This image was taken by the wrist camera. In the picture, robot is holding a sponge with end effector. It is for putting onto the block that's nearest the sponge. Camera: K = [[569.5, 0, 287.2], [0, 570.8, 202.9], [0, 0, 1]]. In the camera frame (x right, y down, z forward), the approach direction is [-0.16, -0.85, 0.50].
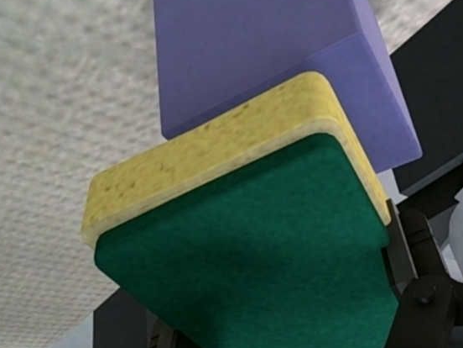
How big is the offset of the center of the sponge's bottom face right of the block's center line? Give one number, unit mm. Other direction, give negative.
-12.3
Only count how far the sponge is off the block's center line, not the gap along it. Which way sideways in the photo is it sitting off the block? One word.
left
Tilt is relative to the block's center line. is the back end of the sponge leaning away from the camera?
no
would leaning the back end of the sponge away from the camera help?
yes
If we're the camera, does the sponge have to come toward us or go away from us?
toward us
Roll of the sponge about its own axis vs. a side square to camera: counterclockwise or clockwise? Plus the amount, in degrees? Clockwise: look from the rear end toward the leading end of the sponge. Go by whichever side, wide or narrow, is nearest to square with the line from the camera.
Counterclockwise, 21 degrees
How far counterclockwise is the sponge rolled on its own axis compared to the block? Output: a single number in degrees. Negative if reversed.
-1
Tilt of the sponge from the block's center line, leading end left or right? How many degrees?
Right, 1 degree
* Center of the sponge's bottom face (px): (280, 234)
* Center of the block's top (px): (301, 146)
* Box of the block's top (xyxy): [150, 33, 425, 220]
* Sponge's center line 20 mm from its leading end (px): (287, 282)
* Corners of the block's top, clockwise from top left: (150, 132), (364, 33), (425, 157), (259, 220)
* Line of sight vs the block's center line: 55 degrees
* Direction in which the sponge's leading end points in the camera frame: [-0.11, -0.70, 0.71]
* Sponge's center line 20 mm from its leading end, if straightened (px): (290, 291)
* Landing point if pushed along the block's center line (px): (267, 160)
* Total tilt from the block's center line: 15 degrees
